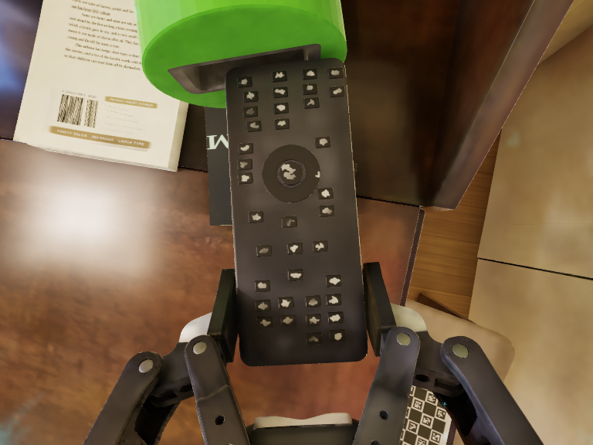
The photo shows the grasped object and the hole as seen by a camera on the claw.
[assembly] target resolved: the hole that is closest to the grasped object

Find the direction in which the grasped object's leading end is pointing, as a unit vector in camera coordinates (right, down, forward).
[-0.07, -0.99, 0.07]

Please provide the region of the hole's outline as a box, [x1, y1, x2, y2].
[180, 47, 308, 91]

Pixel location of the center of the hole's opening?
(249,71)

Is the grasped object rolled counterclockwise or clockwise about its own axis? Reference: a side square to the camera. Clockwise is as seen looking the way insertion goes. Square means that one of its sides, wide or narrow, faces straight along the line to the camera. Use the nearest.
counterclockwise

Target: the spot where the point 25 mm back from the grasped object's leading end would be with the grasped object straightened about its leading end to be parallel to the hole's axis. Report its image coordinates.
(292,122)

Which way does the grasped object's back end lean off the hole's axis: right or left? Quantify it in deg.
4° left

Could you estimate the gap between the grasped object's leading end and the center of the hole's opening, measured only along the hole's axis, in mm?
2

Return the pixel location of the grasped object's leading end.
(285,73)

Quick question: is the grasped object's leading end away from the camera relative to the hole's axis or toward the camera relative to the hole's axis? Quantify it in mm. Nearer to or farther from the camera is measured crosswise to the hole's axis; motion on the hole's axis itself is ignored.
2 mm away

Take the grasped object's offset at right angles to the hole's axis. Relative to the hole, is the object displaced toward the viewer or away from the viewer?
Away from the viewer

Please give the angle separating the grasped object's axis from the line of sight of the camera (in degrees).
62

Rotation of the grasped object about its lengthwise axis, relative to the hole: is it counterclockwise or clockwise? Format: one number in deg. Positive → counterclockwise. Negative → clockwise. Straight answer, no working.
0

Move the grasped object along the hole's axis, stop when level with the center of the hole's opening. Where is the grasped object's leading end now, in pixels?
(284,68)

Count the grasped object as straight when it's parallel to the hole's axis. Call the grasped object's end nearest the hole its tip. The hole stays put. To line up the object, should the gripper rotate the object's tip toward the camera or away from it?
Rotate the tip 3° toward the camera.

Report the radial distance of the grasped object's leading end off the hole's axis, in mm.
18
